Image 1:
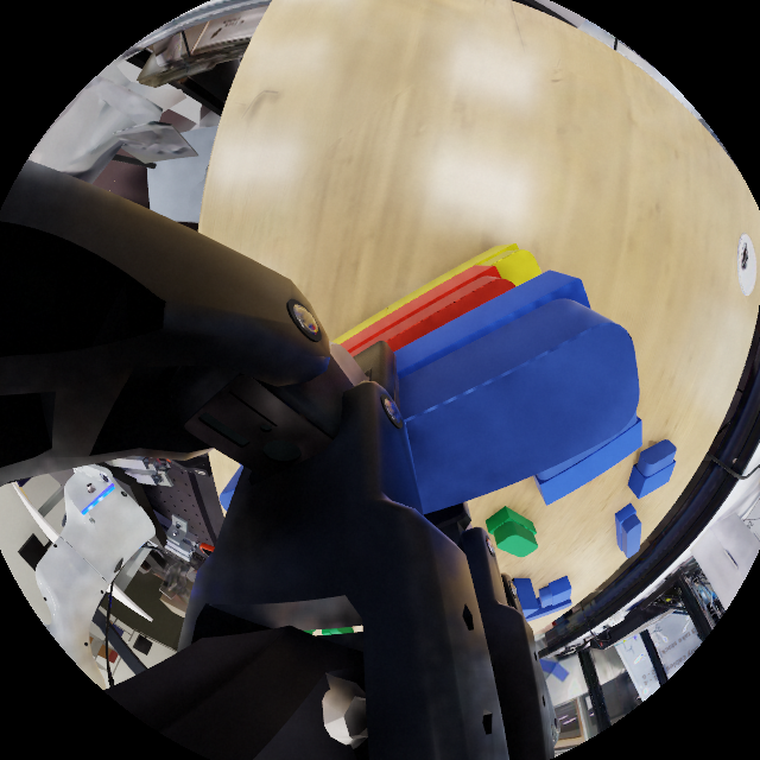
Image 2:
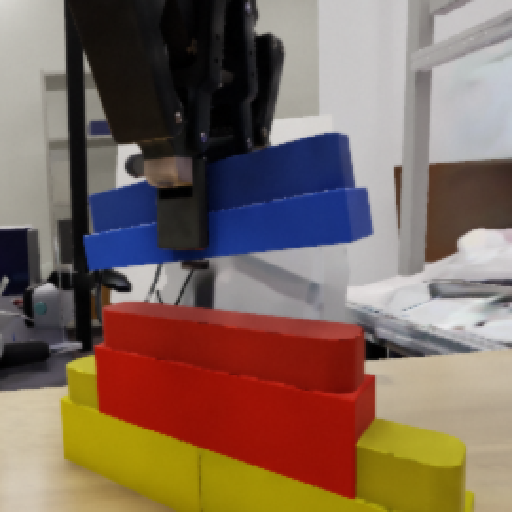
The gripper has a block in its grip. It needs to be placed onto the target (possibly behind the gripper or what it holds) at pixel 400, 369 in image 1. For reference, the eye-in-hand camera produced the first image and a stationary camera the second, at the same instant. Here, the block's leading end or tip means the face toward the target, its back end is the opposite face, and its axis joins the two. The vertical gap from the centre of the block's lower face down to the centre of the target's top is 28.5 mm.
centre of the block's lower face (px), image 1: [398, 399]
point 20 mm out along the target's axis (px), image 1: [400, 389]
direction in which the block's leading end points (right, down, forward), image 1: [0.15, -0.45, 0.88]
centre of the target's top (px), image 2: [212, 316]
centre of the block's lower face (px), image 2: [209, 255]
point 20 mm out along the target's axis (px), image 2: [210, 273]
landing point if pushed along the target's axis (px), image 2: [211, 315]
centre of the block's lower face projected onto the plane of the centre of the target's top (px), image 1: [398, 370]
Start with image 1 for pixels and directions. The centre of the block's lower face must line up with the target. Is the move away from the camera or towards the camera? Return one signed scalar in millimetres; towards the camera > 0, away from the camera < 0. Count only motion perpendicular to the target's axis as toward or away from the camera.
0.2
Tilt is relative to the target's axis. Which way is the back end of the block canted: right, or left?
It's canted left.
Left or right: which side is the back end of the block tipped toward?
Left
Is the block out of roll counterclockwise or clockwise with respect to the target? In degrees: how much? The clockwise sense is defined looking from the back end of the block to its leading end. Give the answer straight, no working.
0°
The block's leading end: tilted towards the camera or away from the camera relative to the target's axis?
towards
